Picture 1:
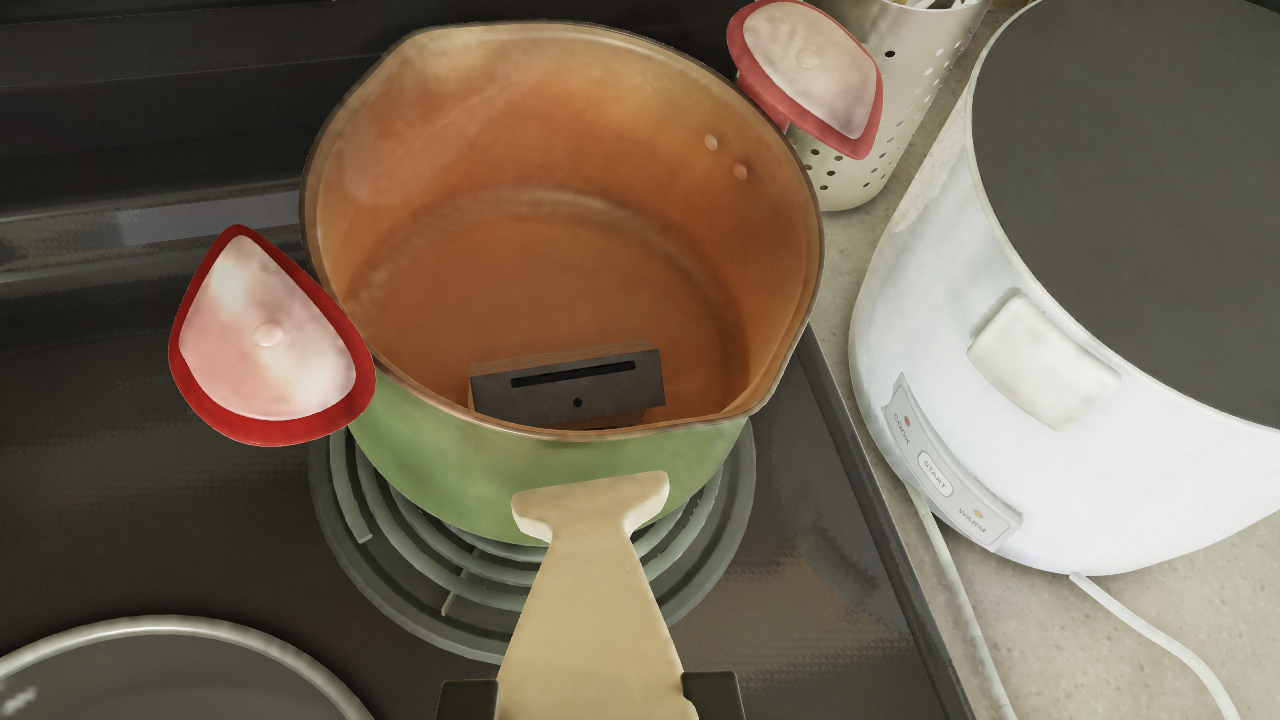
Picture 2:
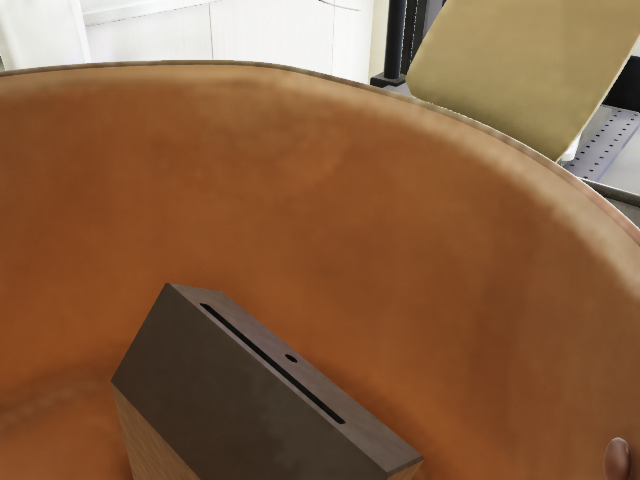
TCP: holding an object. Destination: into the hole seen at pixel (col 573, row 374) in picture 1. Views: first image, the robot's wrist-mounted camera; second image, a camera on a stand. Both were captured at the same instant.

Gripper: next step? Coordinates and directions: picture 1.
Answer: Tilt the object's back end 6 degrees right and 9 degrees down in the image, pivoting on its leading end. Shift the object 1 mm right and 26 mm up in the image. Then push it straight in.
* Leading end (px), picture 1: [591, 482]
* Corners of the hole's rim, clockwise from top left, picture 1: [510, 378], [634, 360], [636, 369], [511, 388]
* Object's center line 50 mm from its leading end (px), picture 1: [590, 501]
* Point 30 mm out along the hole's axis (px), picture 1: [580, 386]
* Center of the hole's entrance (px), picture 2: [267, 358]
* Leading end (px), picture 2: [468, 128]
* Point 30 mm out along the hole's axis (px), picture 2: [321, 266]
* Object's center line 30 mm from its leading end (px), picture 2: [527, 34]
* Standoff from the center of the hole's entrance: 85 mm
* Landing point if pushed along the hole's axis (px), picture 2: [323, 367]
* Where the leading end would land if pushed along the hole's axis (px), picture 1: [571, 431]
